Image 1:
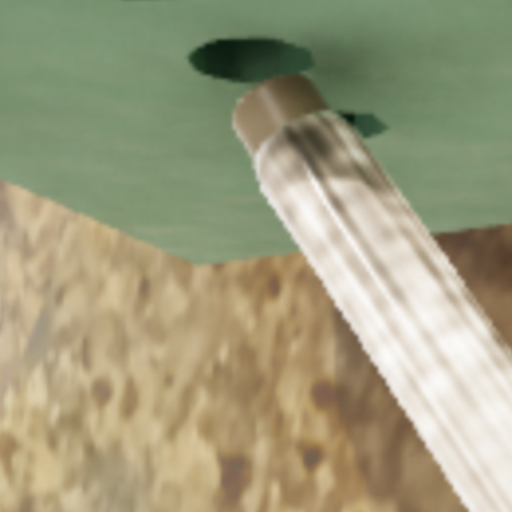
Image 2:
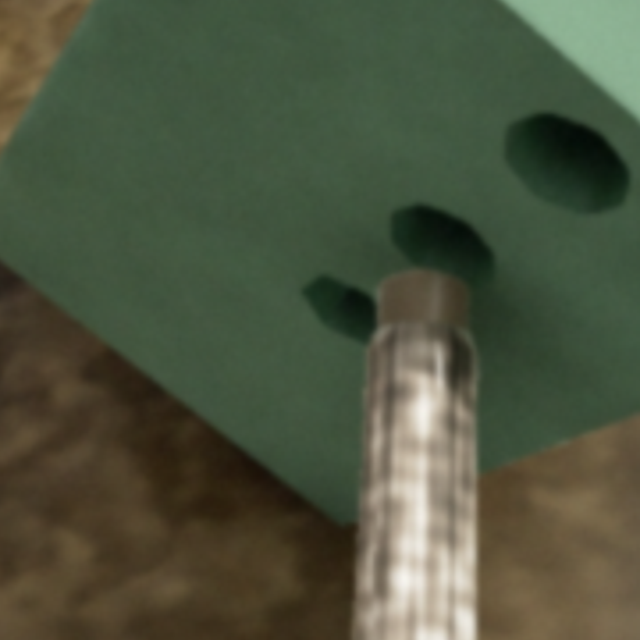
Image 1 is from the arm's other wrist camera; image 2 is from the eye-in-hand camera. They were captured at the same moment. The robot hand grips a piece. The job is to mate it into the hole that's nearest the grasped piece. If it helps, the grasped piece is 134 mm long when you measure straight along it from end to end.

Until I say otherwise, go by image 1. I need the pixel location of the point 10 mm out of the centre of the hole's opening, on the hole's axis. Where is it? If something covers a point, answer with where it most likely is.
x=257, y=163

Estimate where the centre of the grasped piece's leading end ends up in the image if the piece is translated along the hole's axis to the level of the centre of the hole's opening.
x=265, y=66

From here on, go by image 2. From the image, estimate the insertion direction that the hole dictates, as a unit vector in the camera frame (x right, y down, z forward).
[0.48, -0.72, 0.50]

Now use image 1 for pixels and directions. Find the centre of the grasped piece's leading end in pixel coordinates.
x=267, y=95

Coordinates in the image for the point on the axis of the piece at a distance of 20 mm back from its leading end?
x=378, y=261

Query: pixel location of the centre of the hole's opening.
x=252, y=60

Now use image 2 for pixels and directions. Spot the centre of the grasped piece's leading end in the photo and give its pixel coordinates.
x=423, y=278

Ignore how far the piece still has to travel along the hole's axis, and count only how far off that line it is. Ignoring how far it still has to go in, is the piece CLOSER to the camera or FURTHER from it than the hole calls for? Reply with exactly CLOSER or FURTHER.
FURTHER

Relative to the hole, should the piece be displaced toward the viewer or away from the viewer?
Toward the viewer

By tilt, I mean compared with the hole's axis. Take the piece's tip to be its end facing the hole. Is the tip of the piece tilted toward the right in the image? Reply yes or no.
no

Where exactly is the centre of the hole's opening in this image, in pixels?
x=442, y=247

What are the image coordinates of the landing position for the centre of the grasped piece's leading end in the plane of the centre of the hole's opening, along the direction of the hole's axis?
x=437, y=257

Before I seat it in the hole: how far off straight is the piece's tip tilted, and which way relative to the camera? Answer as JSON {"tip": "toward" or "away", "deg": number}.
{"tip": "toward", "deg": 7}

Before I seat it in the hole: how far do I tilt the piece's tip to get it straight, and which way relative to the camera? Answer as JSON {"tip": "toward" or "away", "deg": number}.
{"tip": "away", "deg": 7}

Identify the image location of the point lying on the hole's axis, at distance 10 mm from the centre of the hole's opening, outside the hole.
x=393, y=325

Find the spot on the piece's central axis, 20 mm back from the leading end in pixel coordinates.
x=418, y=485

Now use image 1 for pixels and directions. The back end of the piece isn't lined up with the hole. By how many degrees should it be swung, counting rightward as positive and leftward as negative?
-26°

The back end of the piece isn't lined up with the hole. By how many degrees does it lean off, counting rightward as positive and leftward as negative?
+26°
